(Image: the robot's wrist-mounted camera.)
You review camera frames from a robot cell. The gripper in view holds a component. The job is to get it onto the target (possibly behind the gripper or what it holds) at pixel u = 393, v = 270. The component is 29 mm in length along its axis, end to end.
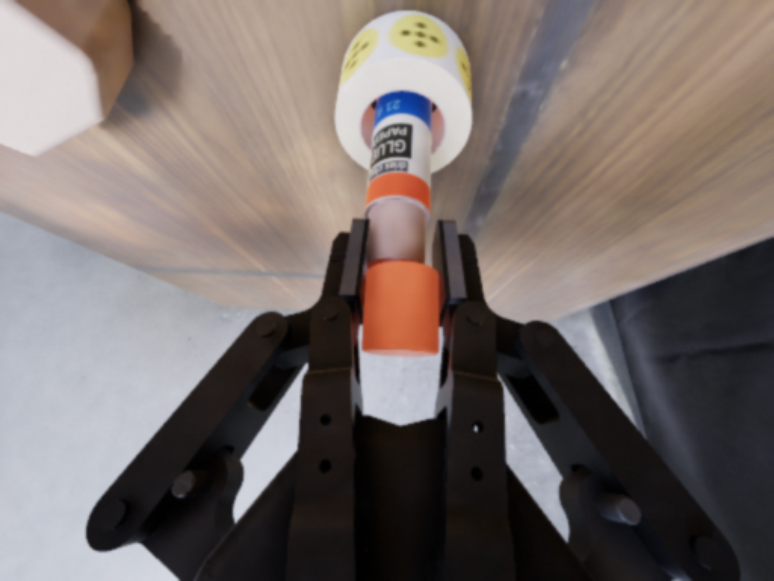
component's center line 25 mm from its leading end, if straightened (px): (398, 342)
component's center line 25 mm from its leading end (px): (400, 342)
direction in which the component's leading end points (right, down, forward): [0.04, -0.95, 0.31]
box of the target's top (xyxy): [363, 257, 424, 281]
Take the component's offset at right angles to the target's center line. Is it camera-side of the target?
Yes.
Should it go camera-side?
No.
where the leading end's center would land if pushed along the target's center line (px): (402, 268)
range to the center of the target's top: 10.8 cm
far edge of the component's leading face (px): (401, 287)
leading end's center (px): (402, 275)
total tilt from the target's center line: 1°
